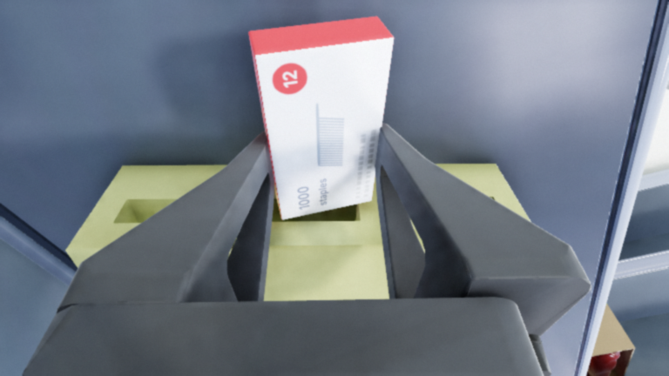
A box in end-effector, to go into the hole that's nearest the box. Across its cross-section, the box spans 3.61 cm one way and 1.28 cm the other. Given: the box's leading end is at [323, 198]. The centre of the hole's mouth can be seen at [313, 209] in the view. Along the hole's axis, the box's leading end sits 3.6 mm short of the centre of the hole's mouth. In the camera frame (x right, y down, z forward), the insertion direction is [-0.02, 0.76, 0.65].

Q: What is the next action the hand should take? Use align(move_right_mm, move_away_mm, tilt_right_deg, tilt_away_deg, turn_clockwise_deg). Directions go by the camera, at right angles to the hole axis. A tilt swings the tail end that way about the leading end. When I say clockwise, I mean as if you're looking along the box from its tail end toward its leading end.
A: align(-4.3, -2.3, 1, 8, 14)
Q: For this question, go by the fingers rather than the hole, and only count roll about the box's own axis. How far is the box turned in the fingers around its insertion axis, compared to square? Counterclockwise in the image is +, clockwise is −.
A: 14°
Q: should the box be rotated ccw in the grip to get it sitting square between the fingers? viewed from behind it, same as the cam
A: no
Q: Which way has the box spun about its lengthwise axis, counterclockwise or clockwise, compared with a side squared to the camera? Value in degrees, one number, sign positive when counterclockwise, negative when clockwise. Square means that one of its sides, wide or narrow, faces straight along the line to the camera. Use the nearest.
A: +14
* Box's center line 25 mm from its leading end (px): [322, 152]
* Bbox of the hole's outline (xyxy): [264, 197, 360, 221]
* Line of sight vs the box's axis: 39°
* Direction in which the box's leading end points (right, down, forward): [-0.01, 0.66, 0.75]
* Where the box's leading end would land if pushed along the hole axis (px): [323, 205]
